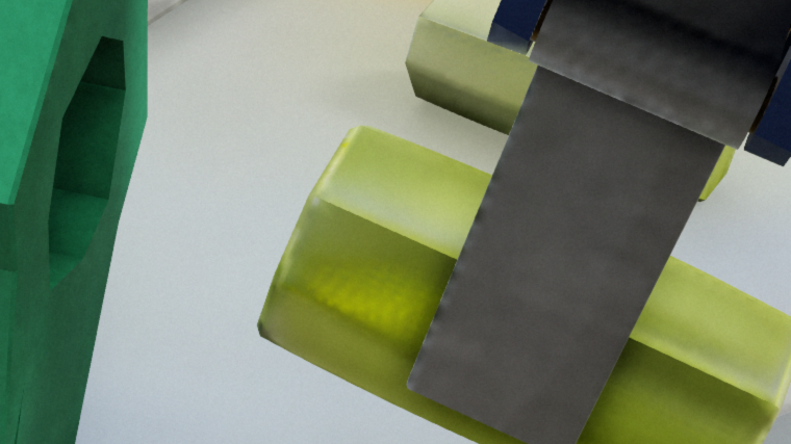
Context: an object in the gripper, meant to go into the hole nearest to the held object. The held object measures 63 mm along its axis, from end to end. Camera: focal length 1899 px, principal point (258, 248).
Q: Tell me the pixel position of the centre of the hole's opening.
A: (88, 155)
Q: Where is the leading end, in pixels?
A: (311, 219)
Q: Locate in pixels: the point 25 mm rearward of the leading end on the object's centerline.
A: (481, 301)
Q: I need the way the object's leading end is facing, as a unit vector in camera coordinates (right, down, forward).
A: [-0.89, -0.43, 0.13]
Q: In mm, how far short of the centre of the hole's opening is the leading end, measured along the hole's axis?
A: 31.1 mm
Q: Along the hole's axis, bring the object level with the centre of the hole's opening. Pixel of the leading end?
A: (87, 172)
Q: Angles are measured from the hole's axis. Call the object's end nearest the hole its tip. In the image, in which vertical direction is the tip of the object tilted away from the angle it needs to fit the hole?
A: Up
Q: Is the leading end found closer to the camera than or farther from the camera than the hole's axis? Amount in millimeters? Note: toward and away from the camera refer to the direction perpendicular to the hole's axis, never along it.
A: 1.5 mm farther
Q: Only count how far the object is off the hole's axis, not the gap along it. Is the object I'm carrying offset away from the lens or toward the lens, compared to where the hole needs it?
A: It's offset away from the lens.
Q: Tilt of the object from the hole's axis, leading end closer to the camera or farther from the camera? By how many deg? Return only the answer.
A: 0 degrees
